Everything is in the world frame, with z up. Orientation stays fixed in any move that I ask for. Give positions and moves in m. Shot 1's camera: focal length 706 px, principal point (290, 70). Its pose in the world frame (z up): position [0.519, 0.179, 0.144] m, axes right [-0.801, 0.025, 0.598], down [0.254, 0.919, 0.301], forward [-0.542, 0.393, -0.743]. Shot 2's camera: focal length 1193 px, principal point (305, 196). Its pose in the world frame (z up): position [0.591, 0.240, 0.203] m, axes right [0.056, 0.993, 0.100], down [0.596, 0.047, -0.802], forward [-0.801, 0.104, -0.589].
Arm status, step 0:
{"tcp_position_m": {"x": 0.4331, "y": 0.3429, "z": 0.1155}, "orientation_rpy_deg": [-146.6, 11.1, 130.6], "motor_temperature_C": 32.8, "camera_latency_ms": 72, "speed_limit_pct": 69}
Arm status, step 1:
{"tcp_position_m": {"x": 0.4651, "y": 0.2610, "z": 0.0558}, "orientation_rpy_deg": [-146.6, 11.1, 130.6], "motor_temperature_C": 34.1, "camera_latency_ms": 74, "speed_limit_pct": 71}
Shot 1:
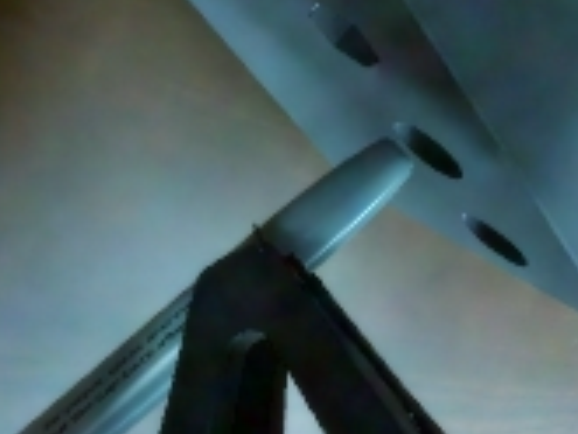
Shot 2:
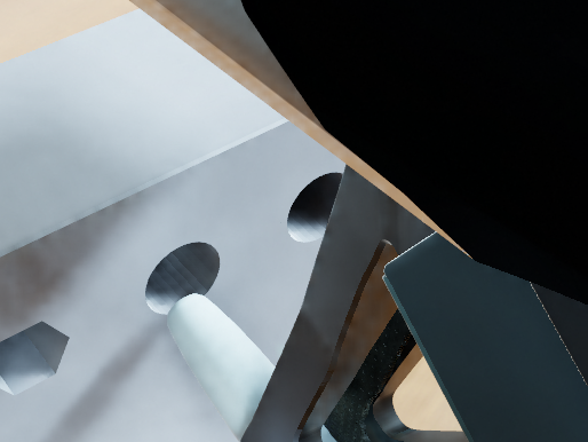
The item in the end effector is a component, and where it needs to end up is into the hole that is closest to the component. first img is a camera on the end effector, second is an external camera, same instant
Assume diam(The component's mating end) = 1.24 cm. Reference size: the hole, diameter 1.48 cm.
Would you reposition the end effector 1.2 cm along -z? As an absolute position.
{"x": 0.4651, "y": 0.2610, "z": 0.0438}
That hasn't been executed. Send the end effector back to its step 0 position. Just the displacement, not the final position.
{"x": -0.0320, "y": 0.0819, "z": 0.0597}
